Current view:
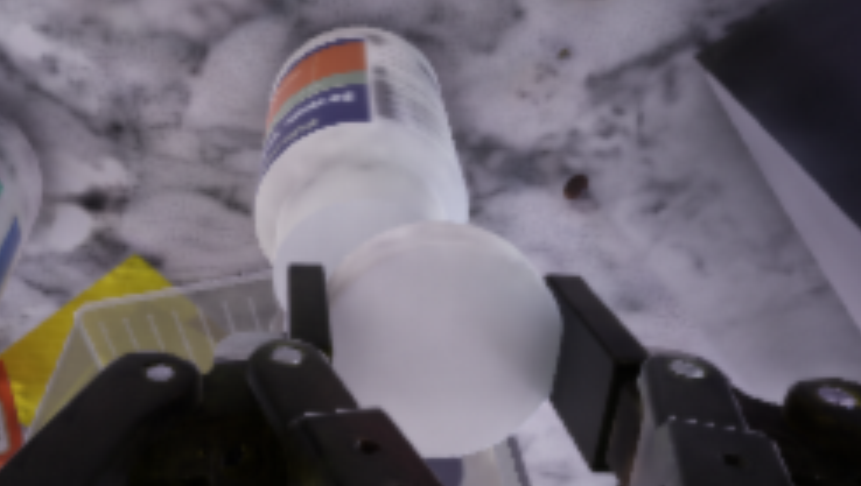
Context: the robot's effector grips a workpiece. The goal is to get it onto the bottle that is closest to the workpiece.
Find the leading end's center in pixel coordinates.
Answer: [430, 330]

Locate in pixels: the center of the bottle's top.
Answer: [363, 278]

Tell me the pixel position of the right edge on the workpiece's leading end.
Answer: [550, 316]

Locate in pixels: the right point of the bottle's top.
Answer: [457, 269]

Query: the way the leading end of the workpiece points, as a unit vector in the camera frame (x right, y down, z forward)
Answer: [0.04, -0.37, 0.93]

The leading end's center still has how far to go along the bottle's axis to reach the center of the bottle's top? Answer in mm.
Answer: 20.5 mm

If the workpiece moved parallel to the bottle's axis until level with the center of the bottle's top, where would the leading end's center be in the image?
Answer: [420, 270]

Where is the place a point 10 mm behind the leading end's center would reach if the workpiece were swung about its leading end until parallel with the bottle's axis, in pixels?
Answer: [435, 363]

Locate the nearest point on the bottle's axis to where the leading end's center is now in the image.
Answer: [367, 338]

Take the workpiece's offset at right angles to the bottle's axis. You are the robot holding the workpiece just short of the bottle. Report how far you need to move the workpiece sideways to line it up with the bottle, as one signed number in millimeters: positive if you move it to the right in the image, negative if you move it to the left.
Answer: -12.6 mm

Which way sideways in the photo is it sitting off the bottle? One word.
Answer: right

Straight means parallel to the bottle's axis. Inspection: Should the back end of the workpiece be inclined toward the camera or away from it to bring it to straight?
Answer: The back end should be inclined 11° away from the camera.

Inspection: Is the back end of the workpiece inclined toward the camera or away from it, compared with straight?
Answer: The back end is inclined 11° toward the camera.
